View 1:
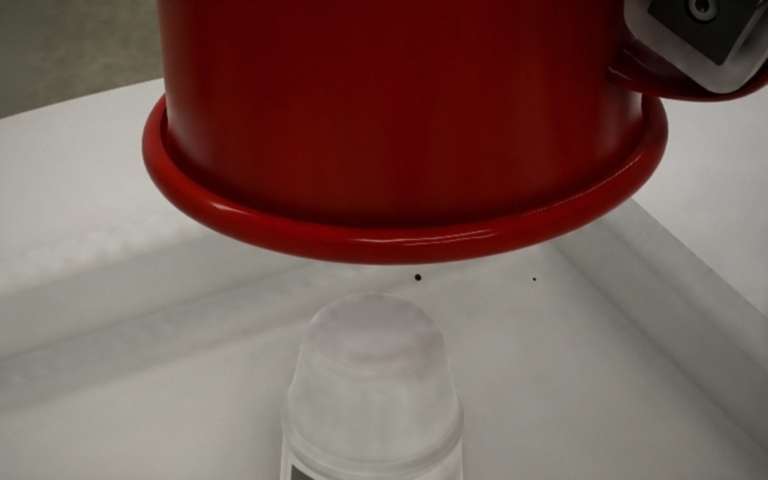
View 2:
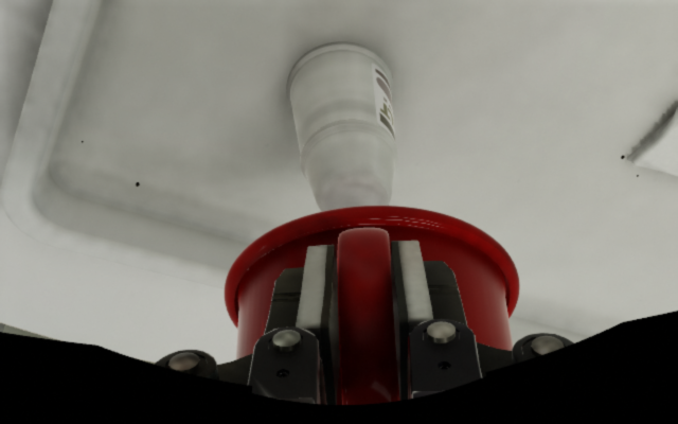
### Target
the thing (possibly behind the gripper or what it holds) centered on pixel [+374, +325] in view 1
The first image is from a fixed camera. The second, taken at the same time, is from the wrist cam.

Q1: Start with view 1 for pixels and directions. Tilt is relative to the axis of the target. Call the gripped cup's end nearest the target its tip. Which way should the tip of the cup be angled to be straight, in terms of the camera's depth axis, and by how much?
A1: Away from the camera, 6°

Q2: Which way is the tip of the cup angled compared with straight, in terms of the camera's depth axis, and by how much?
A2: Toward the camera, 6°

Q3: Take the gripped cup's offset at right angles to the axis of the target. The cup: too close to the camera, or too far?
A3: Too close

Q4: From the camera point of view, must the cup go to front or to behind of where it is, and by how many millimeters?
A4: To behind, 4.2 mm

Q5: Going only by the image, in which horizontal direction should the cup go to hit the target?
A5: Leftward

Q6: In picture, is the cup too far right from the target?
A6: Yes

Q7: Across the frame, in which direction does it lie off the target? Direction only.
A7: right

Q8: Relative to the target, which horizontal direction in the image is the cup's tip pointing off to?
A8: Right

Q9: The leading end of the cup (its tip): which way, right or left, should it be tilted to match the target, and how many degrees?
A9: Left, 4°

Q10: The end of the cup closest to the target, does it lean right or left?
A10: It leans right.
